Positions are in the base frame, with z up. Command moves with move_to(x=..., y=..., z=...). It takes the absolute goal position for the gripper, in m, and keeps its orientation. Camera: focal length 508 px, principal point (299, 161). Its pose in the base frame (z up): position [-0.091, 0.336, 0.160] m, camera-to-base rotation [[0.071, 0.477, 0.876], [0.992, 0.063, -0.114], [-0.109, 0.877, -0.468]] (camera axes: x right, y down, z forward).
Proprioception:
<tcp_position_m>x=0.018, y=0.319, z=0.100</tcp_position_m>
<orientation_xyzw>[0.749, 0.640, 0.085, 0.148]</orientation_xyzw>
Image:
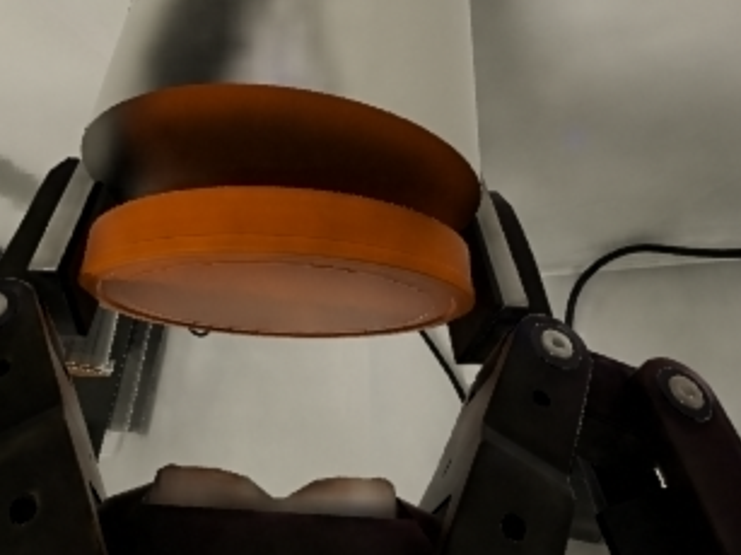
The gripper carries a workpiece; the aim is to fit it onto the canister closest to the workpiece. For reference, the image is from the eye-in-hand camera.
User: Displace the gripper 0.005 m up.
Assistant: move_to(x=0.018, y=0.319, z=0.105)
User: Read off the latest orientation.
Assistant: [0.749, 0.640, 0.085, 0.148]
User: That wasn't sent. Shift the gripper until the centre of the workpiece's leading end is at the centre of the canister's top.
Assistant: move_to(x=0.002, y=0.320, z=0.093)
